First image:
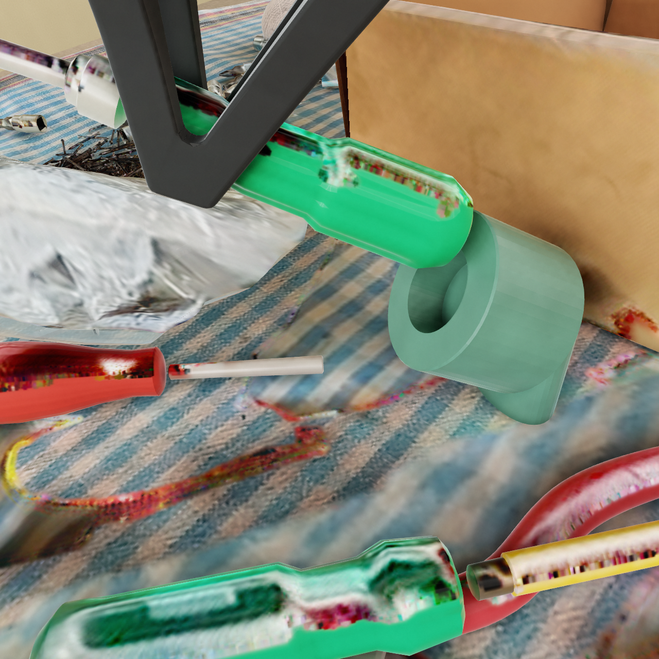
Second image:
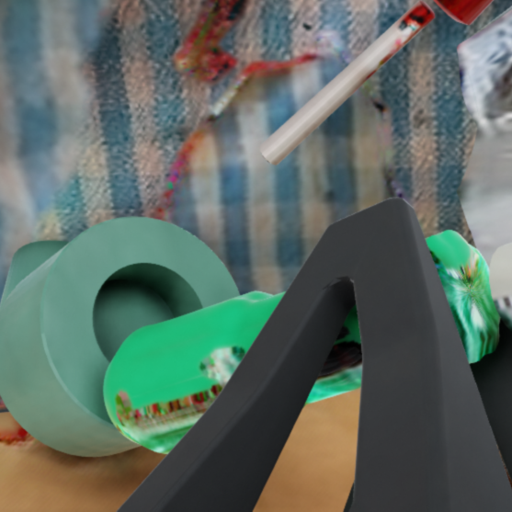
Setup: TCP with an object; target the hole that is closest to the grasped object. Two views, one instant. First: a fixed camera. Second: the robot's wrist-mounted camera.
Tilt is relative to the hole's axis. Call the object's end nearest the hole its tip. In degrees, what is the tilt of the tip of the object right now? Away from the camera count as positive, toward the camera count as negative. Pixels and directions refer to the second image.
-12°
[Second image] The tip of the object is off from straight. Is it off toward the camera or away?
toward
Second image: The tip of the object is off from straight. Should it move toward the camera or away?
away
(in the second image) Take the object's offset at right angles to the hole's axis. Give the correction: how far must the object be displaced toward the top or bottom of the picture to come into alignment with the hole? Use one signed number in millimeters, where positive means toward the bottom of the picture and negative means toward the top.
-12.3 mm
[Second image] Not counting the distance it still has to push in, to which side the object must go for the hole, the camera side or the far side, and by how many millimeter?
To the far side, 10.9 mm.
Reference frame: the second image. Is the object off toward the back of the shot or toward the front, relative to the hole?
Toward the front
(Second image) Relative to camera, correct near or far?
Far
